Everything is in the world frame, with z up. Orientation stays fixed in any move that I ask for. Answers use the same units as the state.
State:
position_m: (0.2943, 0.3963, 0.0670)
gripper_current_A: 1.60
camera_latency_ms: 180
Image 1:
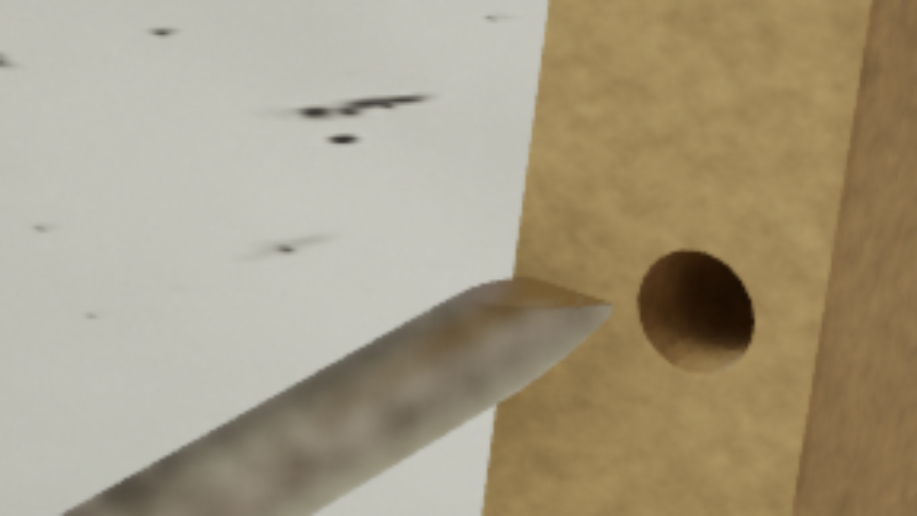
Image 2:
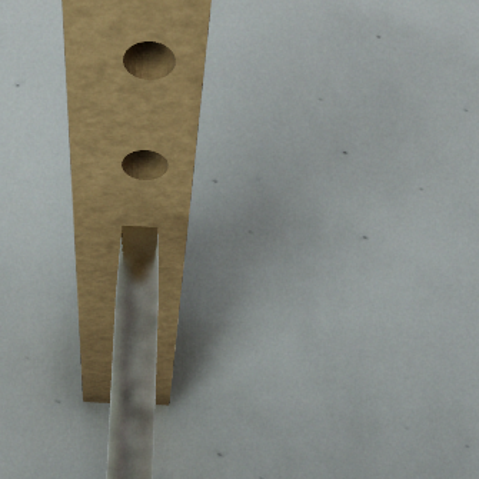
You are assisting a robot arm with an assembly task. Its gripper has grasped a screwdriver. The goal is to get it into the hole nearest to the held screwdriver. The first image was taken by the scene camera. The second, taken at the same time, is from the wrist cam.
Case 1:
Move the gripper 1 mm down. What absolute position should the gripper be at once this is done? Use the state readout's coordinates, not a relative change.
(0.2943, 0.3963, 0.0660)
